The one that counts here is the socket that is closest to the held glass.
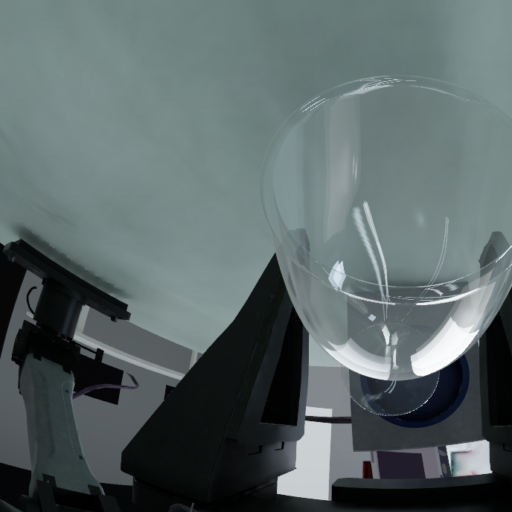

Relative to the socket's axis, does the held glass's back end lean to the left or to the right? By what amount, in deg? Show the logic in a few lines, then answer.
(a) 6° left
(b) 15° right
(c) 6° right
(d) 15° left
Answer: Leading end at [390, 368]
50 mm back along its center line: [391, 355]
If it were straight, that would be at [382, 356]
The difference has a component of 9.0 px to the right
At about 1.77 px/mm, that's 9.0 / 1.77 = 5.1 mm
Its back end leans asin(5.1 / 50) = 6° that way, so its leading end points to the left
=> c

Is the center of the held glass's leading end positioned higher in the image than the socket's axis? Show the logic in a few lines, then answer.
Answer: Leading end at [390, 368], socket at [414, 375]
Gap along the axis ≈ 11.6 mm
Pushed straight in, it lands at [392, 371]
Its miss has a component of 4.4 px toward the top of the picture
Scale that way ≈ 1.32 px/mm
Offset = 4.4 / 1.32 = 3.3 mm
=> Yes

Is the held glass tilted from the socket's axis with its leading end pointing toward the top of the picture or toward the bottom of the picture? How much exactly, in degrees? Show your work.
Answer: Leading end at [390, 368]
50 mm back along its center line: [391, 355]
If it were straight, that would be at [382, 356]
The difference has a component of 1.4 px toward the top of the picture
At about 1.68 px/mm, that's 1.4 / 1.68 = 0.8 mm
Its back end leans asin(0.8 / 50) = 1° that way, so its leading end points toward the bottom of the picture
=> Down, 1°

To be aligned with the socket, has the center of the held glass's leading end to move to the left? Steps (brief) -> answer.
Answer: Leading end at [390, 368], socket at [414, 375]
Gap along the axis ≈ 11.6 mm
Pushed straight in, it lands at [392, 371]
Its miss has a component of 22.7 px to the left
Scale that way ≈ 1.4 px/mm
Offset = 22.7 / 1.4 = 16.2 mm
=> No

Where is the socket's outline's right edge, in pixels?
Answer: [462, 373]

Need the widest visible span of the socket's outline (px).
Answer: 96 px

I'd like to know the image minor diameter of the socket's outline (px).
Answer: 90 px

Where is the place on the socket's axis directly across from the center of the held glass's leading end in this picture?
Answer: [414, 373]
